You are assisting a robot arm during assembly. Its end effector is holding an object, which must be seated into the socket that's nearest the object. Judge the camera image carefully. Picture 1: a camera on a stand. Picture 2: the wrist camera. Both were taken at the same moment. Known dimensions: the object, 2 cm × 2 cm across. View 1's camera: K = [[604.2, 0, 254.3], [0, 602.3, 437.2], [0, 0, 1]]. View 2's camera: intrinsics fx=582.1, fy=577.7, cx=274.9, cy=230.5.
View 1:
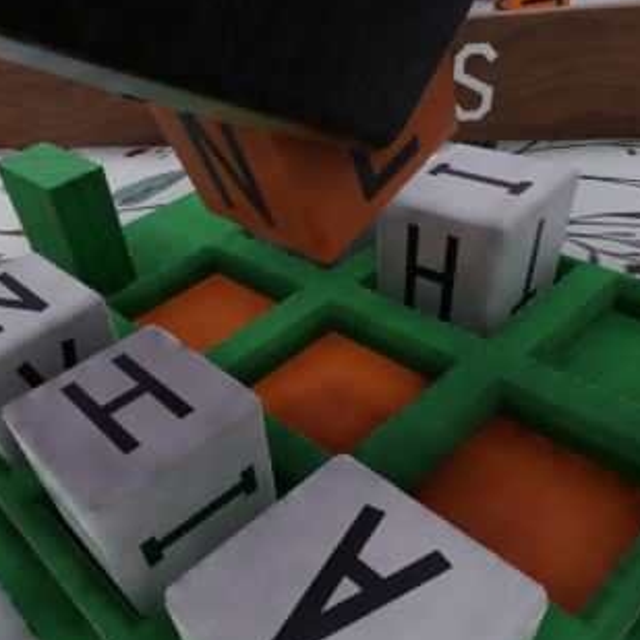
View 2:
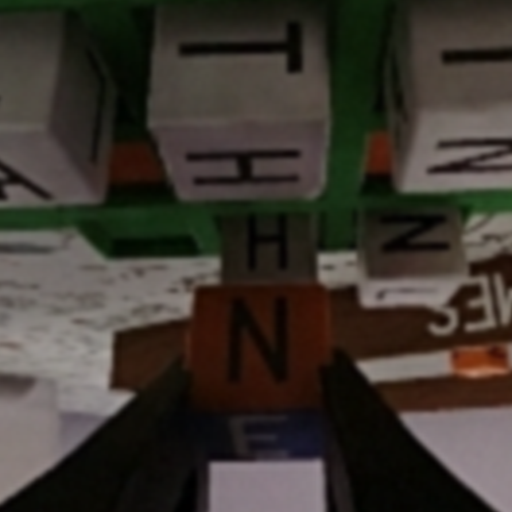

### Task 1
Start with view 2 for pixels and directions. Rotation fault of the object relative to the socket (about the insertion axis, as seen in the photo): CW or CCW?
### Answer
CW
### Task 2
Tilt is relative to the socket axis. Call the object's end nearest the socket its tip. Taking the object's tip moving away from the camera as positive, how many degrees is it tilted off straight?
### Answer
19.3°
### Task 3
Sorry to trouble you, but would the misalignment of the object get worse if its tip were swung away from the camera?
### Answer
Yes
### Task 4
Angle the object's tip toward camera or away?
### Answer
toward
